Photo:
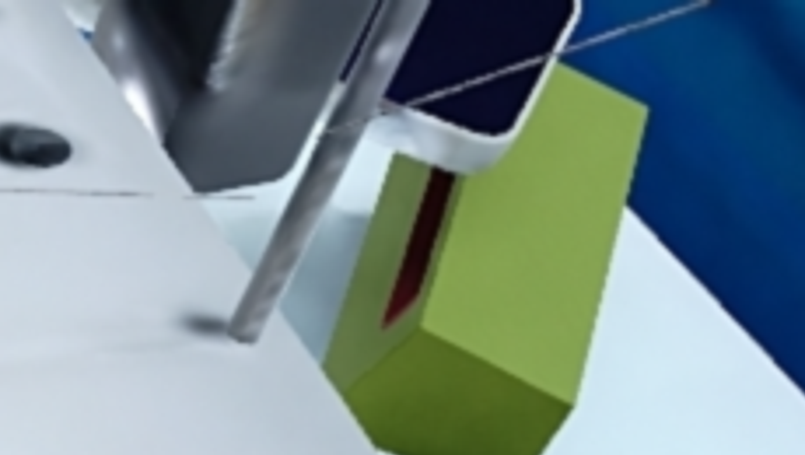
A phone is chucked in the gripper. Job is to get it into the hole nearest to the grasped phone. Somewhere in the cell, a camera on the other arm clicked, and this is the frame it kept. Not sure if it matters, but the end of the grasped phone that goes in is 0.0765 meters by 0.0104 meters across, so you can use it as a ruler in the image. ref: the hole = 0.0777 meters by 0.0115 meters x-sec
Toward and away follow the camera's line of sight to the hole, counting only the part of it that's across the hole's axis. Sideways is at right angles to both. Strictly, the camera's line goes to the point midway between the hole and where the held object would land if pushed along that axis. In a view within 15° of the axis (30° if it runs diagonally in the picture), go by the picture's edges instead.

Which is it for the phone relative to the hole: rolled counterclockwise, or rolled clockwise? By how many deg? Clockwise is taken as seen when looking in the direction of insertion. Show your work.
Across its leading end, its midline runs from [524, 106] to [553, 70]
Matched to the hole, that would run from [524, 105] to [553, 70]
So it's rolled about 0°
=> 0°

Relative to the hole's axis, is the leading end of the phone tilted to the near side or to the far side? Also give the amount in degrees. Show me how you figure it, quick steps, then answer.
If it were straight, the phone would be seen about 74° from end-on
It's seen about 84° from end-on
Its back end leans 84 - 74 = 10° to the far side, so its leading end points to the near side
=> 10° to the near side

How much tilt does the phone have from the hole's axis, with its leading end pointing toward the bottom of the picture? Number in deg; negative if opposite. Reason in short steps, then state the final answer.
Leading end at [539, 88]
20 mm back along its center line: [458, 58]
If it were straight, that would be at [466, 51]
The difference has a component of 8.7 px toward the bottom of the picture
At about 5.21 px/mm, that's 8.7 / 5.21 = 1.7 mm
Its back end leans asin(1.7 / 20) = 5° that way, so its leading end points toward the top of the picture
=> -5
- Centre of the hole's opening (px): [428, 221]
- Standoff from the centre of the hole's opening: 4.5 mm
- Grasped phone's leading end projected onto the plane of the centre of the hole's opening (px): [555, 96]
